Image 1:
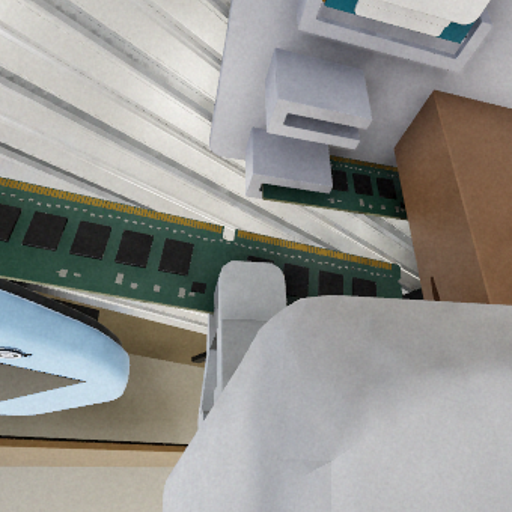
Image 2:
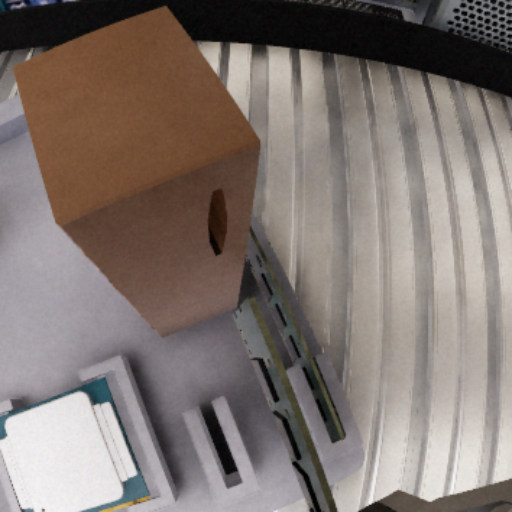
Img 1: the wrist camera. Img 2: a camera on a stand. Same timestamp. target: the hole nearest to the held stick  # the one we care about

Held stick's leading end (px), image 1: (402, 304)
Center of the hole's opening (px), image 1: (440, 316)
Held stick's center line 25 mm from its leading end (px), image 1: (333, 290)
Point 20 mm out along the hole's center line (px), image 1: (389, 312)
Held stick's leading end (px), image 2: (241, 307)
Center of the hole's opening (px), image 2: (217, 228)
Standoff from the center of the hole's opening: 15.9 mm
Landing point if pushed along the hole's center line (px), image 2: (208, 236)
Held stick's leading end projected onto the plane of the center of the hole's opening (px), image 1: (441, 307)
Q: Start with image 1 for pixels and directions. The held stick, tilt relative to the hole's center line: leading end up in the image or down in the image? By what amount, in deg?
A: Down, 6 deg
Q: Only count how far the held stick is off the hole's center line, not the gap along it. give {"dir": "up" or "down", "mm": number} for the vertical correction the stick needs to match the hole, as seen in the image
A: {"dir": "down", "mm": 3.2}
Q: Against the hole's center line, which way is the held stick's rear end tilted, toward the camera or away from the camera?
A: Away
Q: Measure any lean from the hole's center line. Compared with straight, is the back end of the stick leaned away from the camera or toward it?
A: Away from the camera
